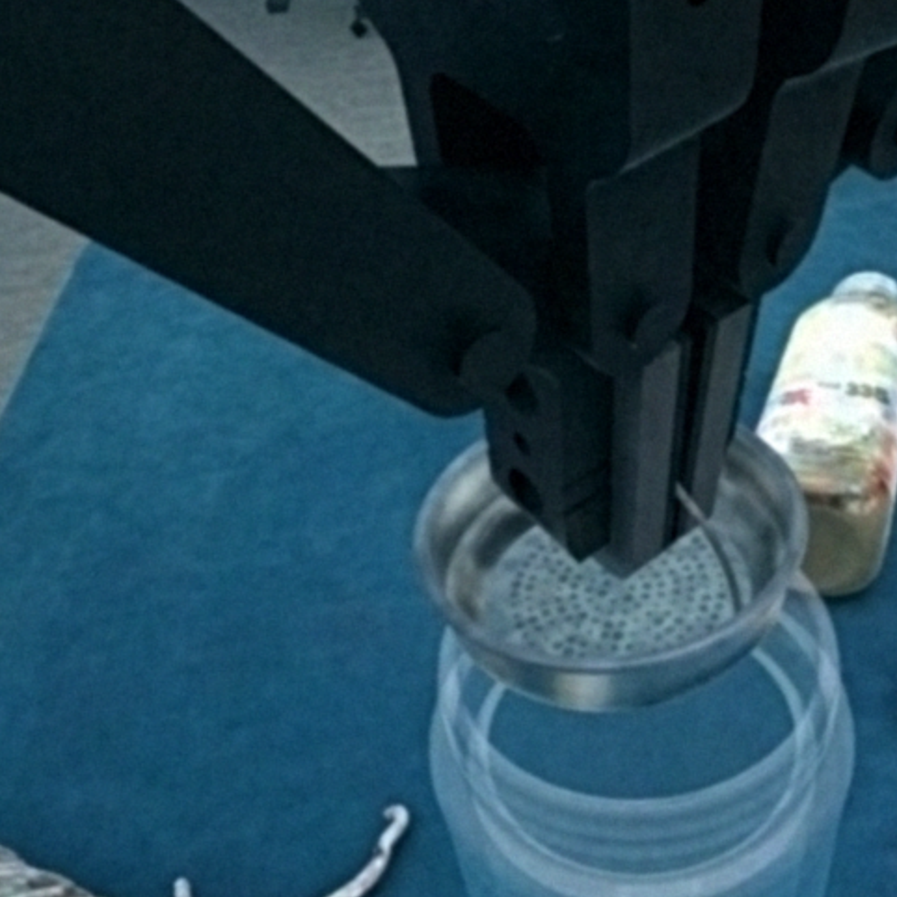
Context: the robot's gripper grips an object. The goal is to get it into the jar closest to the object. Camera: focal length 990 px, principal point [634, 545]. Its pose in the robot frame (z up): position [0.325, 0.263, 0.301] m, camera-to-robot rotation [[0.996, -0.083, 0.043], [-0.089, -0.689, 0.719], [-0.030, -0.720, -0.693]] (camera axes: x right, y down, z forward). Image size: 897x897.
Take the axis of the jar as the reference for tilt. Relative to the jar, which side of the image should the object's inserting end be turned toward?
Left
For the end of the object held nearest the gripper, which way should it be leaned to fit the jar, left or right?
right
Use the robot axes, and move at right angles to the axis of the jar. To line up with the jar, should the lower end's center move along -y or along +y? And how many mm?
-y, 2 mm
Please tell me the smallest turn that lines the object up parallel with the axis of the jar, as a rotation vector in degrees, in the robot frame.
[-1, 2, 0]
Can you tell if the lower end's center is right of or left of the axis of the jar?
Left
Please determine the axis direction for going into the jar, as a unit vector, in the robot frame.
[0.00, 0.00, -1.00]
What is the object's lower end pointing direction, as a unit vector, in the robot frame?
[0.04, 0.01, -1.00]
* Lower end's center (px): [617, 591]
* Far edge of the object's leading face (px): [613, 491]
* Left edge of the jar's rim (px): [454, 647]
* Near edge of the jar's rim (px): [647, 798]
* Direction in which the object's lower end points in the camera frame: [0.07, 0.71, 0.70]
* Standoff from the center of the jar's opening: 8 mm
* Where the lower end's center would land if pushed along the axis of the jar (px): [619, 629]
